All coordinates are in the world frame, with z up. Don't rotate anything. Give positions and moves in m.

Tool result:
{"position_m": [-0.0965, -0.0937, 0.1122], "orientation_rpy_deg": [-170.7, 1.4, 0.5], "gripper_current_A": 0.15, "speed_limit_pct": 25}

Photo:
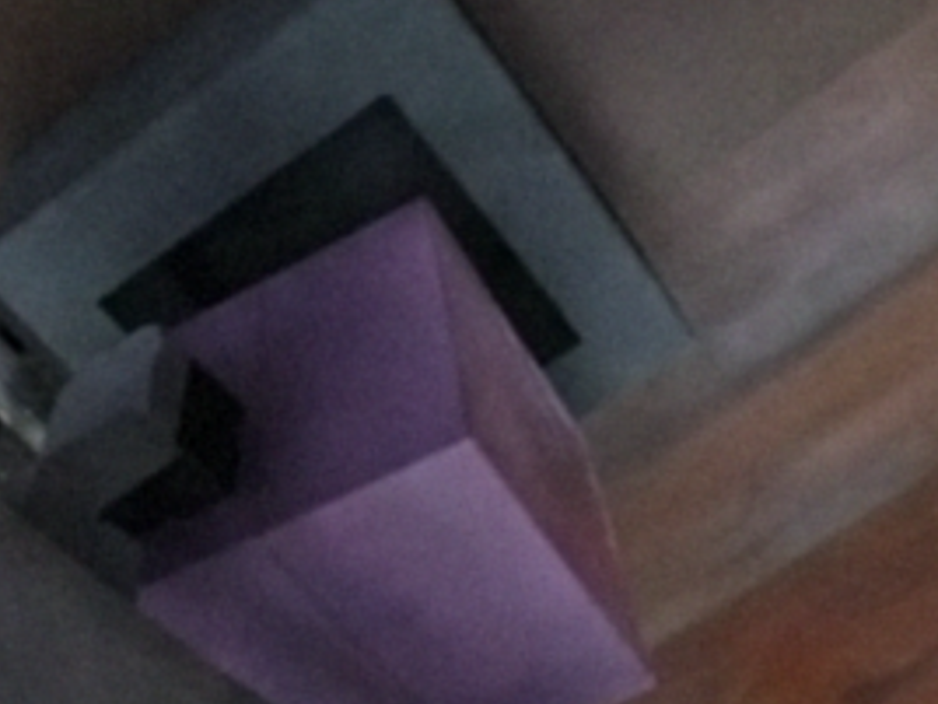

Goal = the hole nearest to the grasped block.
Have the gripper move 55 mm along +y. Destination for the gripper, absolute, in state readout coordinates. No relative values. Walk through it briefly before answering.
Now at [-0.0965, -0.0937, 0.1122]
Move by [0.0000, 0.0550, 0.0000]
x: -0.0965 + 0.0000 = -0.0965
y: -0.0937 + 0.0550 = -0.0387
z: 0.1122 + 0.0000 = 0.1122
So: [-0.0965, -0.0387, 0.1122]

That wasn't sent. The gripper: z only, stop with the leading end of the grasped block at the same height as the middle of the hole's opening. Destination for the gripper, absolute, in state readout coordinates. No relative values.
[-0.0965, -0.0937, 0.1075]
